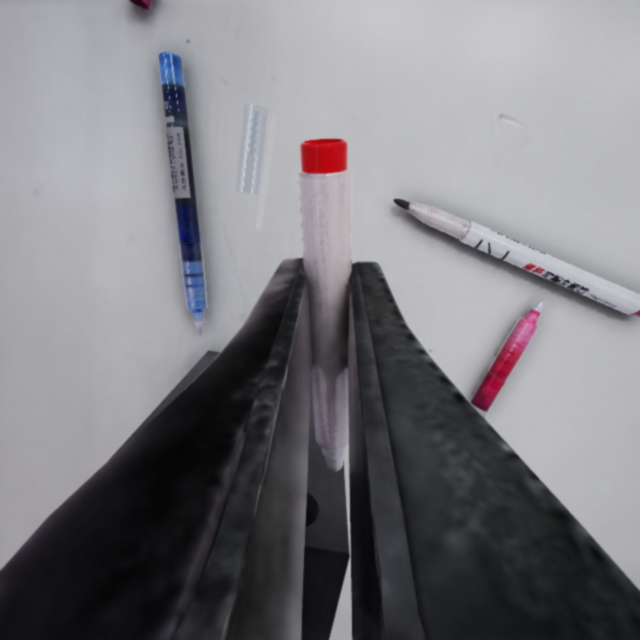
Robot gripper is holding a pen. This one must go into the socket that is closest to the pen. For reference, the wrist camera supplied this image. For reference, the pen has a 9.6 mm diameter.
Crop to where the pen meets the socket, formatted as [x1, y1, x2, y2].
[220, 340, 450, 570]
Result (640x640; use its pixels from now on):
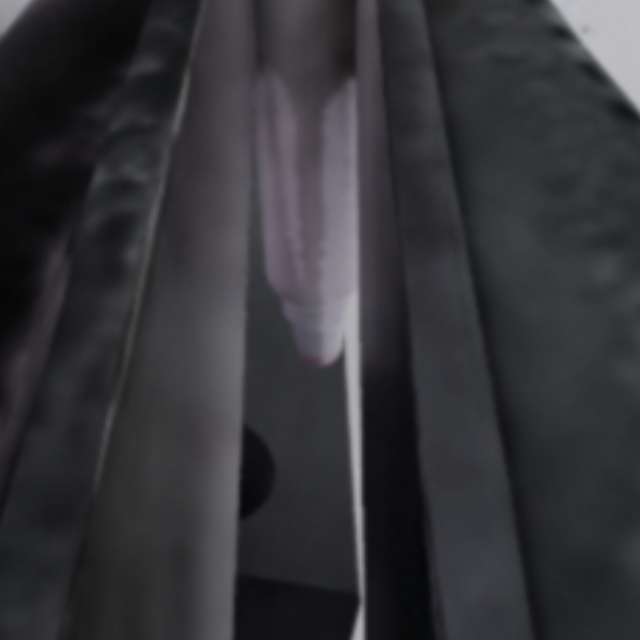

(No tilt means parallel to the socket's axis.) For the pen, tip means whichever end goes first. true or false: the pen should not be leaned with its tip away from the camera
true

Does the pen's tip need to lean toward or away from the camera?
It needs to lean toward the camera.

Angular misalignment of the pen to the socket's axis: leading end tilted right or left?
Right

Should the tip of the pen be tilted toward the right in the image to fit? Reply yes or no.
no

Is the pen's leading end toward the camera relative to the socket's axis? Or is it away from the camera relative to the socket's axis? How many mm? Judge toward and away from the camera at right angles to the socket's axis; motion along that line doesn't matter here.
6 mm away

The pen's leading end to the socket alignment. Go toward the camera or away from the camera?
Toward

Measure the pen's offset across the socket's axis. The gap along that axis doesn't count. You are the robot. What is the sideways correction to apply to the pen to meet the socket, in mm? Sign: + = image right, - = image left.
-9 mm

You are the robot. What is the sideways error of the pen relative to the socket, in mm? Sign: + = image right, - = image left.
+9 mm
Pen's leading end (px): (318, 353)
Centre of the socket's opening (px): (199, 463)
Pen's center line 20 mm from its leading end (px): (313, 211)
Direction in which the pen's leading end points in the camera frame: [0.04, 0.85, 0.52]
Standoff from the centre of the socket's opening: 11 mm
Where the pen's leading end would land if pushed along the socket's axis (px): (298, 445)
